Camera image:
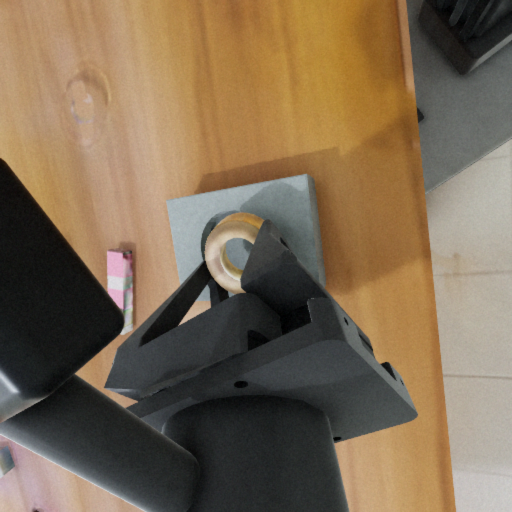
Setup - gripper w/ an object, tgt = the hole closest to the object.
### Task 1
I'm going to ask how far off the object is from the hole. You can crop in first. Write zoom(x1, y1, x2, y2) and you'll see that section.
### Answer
zoom(190, 130, 380, 320)
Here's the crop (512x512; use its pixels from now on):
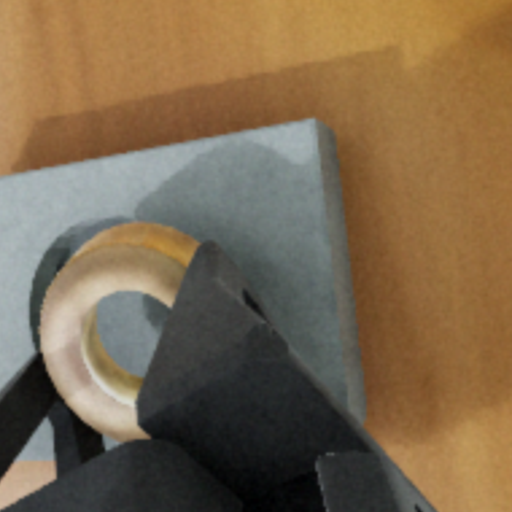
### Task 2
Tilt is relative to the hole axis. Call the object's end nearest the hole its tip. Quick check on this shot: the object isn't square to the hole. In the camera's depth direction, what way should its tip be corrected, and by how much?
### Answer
Toward the camera, 4°
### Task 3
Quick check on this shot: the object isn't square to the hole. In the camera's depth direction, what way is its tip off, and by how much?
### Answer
Away from the camera, 4°
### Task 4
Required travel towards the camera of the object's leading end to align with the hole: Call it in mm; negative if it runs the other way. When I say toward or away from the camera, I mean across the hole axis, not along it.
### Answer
-13.1
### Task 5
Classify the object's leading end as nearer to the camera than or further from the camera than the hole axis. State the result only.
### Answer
nearer
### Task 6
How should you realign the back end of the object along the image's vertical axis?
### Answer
Tilt it up
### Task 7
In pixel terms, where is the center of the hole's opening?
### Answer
(110,319)
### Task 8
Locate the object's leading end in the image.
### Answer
(147,324)
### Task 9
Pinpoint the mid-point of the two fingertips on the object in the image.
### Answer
(139,313)
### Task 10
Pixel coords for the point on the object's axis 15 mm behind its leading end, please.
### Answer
(132,350)
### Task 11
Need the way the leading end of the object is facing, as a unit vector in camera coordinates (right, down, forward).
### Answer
[0.18, -0.37, 0.91]
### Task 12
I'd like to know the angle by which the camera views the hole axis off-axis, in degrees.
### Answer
25 degrees
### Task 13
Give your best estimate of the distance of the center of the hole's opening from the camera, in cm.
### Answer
19.8 cm
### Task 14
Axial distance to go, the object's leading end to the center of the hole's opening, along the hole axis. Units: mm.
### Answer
10.7 mm
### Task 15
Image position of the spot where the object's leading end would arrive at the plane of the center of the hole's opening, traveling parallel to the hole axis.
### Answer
(164,318)
